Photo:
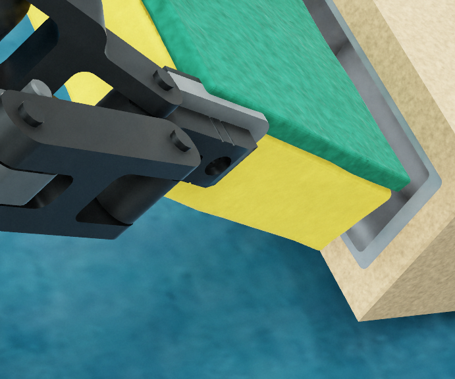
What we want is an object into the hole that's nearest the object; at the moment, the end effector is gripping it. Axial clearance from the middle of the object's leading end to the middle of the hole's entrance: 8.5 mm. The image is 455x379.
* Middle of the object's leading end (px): (309, 121)
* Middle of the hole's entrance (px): (334, 116)
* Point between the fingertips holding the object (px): (172, 35)
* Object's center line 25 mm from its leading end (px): (263, 98)
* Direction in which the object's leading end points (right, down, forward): [0.52, 0.20, 0.83]
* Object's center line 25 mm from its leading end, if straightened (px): (240, 121)
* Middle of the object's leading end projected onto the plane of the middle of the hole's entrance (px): (332, 121)
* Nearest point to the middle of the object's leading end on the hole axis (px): (311, 116)
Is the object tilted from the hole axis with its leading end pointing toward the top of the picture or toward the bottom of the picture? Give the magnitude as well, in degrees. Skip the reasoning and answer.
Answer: 14.0 degrees down
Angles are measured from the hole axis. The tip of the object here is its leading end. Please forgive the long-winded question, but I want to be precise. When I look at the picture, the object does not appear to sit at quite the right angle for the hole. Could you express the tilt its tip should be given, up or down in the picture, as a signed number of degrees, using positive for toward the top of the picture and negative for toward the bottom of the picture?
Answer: +14.0°
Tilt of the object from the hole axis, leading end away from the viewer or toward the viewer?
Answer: Away
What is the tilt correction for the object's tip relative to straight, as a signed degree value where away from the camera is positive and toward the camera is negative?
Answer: -17.9°
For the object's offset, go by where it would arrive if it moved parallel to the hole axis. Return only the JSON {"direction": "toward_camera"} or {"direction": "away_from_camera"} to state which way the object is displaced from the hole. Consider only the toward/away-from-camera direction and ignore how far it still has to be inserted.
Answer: {"direction": "away_from_camera"}
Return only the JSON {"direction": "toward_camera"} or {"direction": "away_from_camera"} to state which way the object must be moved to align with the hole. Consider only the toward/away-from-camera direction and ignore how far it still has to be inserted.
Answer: {"direction": "toward_camera"}
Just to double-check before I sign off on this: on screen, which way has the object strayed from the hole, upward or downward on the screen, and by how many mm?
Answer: Downward, 1 mm
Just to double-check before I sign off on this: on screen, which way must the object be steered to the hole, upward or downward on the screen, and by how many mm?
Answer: Upward, 1 mm
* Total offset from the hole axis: 2 mm
